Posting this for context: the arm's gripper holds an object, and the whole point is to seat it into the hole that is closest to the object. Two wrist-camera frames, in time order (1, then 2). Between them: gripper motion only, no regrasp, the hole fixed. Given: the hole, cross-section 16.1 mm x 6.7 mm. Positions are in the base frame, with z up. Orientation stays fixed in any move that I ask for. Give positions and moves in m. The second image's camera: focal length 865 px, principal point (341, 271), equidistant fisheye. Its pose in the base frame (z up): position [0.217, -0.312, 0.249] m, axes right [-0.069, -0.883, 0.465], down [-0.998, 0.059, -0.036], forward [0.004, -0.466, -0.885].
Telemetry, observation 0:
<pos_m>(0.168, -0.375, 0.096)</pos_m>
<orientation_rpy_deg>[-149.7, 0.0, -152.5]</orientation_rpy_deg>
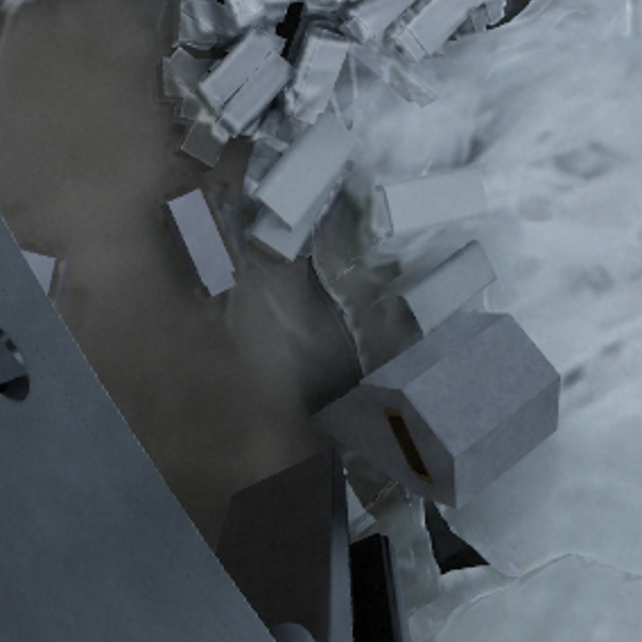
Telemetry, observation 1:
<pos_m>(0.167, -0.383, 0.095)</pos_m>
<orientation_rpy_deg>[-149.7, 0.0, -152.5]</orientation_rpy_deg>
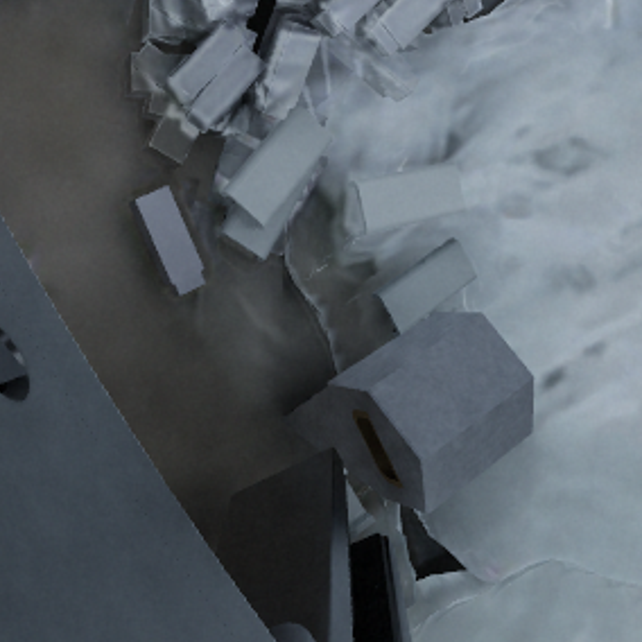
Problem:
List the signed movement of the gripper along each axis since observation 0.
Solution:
(-0.001, -0.008, -0.001)

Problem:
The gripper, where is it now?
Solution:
(0.167, -0.383, 0.095)
